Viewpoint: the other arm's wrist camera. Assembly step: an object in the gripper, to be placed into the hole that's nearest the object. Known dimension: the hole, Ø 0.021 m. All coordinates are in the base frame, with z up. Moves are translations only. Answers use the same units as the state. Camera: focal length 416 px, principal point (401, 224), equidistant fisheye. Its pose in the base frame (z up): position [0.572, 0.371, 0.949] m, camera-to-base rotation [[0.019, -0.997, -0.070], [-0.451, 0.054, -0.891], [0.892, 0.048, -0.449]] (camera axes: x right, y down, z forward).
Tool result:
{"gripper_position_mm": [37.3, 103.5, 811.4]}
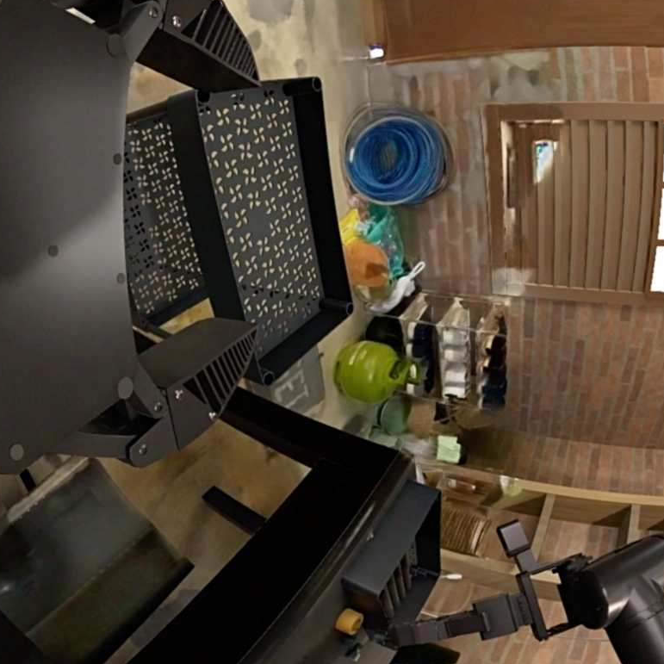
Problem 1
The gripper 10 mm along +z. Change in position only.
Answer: [0.0, 0.0, 10.0]
